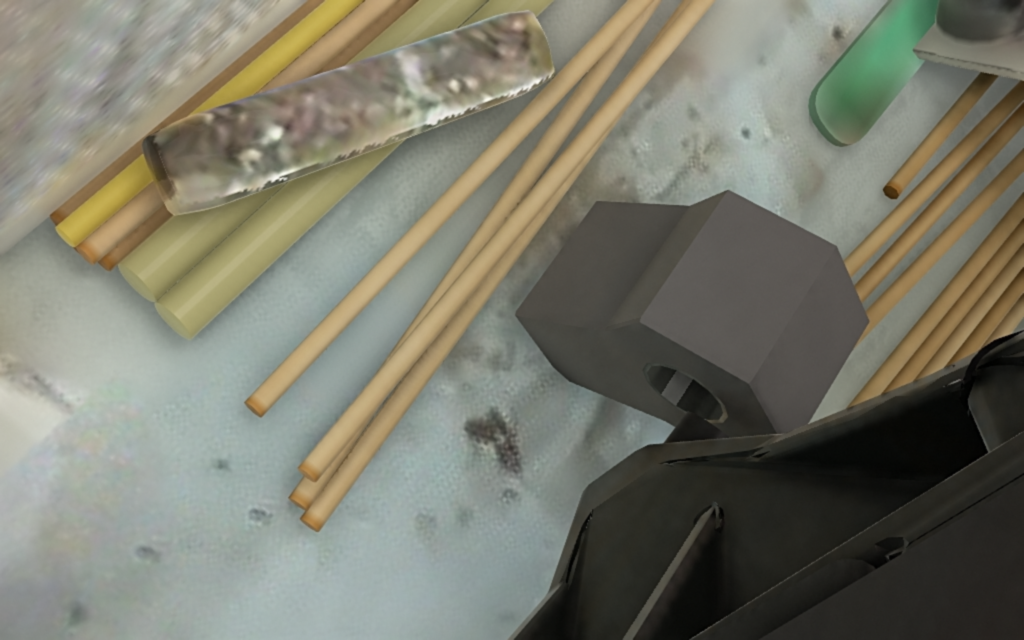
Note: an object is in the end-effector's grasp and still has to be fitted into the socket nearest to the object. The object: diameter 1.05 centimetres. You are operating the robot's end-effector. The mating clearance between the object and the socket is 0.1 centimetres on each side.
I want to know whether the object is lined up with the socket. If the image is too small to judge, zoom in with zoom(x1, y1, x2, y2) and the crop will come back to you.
zoom(570, 230, 830, 490)
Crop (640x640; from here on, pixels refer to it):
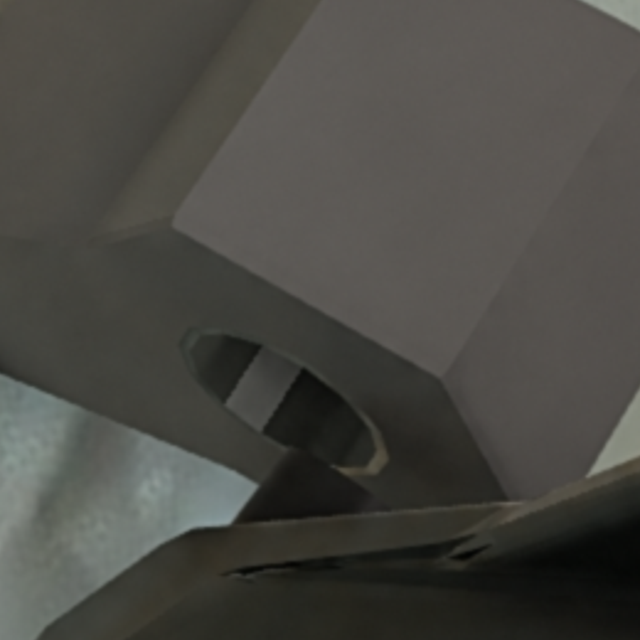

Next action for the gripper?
Tilt the object's rear end 5° right and 12° closer to the camera, pivoting on its leading end. Move the object 6.9 mm left and 3.8 mm farther from the camera. Then guide it straight in.
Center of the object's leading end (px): (362, 504)
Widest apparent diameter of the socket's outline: 215 px
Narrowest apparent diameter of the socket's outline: 77 px
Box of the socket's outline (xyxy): [190, 333, 376, 467]
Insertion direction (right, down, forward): [0.56, -0.76, 0.33]
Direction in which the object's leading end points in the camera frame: [0.62, -0.78, 0.12]
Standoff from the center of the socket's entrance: 4.1 mm
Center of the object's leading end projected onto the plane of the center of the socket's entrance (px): (399, 446)
